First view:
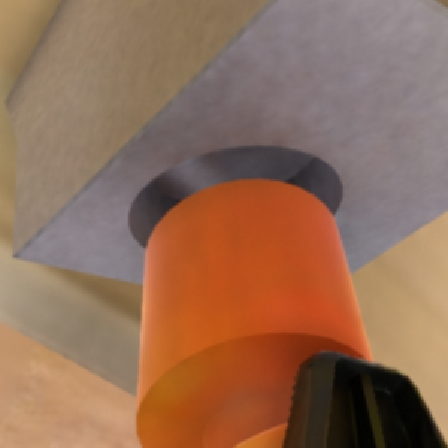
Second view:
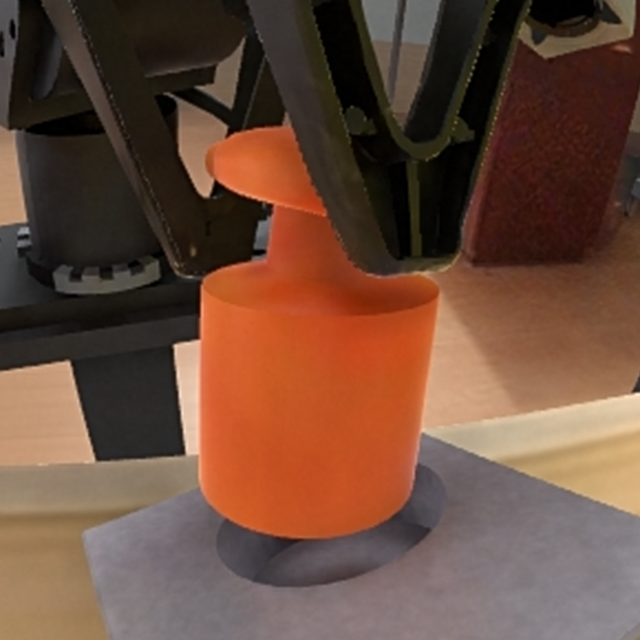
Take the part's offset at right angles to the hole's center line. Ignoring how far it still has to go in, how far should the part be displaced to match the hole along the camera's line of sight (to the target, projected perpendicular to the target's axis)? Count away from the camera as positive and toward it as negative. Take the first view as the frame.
-2 mm
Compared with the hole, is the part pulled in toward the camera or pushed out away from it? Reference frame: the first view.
Pushed out
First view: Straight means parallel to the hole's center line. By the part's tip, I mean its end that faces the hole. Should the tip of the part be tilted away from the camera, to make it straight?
No
